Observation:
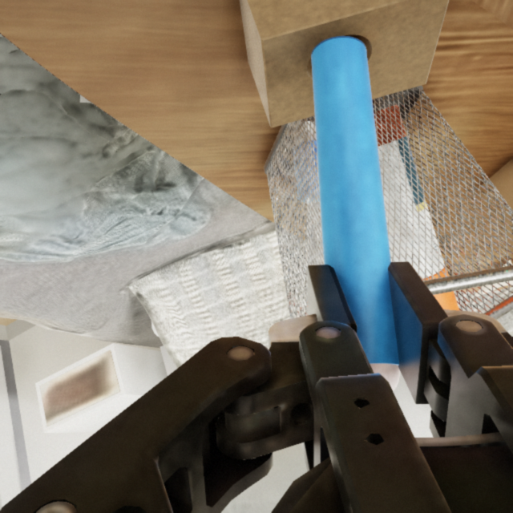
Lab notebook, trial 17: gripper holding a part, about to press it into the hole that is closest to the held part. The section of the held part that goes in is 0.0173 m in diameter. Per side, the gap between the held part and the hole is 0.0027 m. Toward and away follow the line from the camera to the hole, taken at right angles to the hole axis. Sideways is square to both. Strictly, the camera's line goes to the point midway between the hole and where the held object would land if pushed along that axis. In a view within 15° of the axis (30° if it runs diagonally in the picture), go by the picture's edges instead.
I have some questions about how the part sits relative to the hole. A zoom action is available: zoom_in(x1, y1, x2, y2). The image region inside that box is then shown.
zoom_in(223, 0, 513, 290)
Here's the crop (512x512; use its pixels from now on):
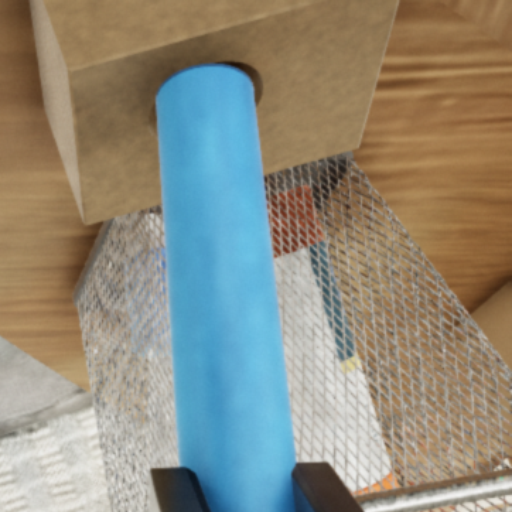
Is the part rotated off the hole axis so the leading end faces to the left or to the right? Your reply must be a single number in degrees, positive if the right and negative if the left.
14.3
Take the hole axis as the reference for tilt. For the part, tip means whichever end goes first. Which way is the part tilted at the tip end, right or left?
Right
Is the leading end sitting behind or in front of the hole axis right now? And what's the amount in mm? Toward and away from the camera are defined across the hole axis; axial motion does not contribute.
in front, 13.2 mm
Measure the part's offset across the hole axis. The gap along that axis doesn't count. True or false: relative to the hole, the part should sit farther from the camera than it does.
True
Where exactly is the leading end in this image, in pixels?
(204, 95)
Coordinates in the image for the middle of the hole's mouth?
(205, 106)
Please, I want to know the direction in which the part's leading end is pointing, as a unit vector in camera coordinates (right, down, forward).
[-0.03, -0.95, 0.32]
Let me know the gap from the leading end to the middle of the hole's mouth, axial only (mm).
7.4 mm
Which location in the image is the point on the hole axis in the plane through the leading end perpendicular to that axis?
(218, 136)
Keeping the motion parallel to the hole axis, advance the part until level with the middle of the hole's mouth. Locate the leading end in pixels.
(191, 64)
